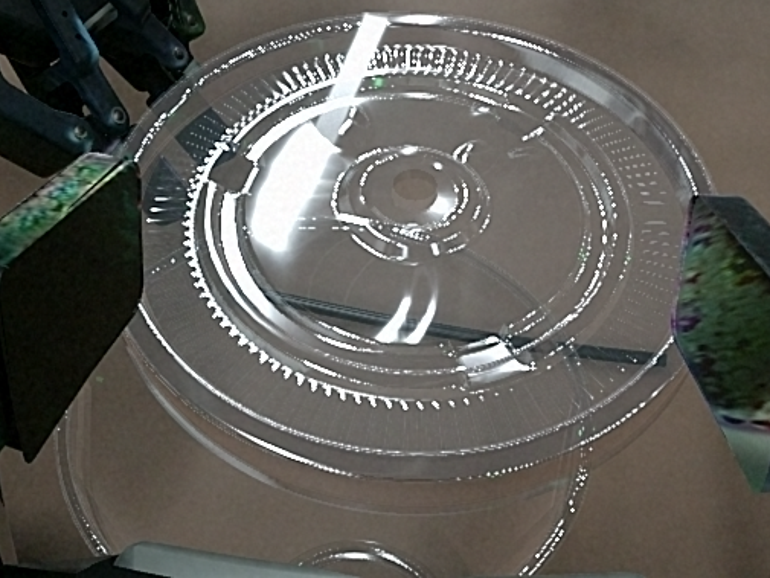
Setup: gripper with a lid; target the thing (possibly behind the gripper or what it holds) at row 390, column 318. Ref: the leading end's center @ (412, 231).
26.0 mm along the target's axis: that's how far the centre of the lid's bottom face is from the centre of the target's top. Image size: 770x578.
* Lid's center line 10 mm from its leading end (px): (414, 190)
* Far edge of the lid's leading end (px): (396, 53)
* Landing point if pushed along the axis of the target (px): (411, 327)
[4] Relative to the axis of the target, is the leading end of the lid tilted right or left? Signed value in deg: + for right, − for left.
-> 0
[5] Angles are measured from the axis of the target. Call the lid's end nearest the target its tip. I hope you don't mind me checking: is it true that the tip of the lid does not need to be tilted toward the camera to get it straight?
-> No
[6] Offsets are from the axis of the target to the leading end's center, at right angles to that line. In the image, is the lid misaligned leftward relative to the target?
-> No
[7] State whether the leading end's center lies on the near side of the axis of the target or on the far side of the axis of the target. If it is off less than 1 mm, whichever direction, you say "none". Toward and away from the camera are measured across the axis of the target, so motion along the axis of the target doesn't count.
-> Far side
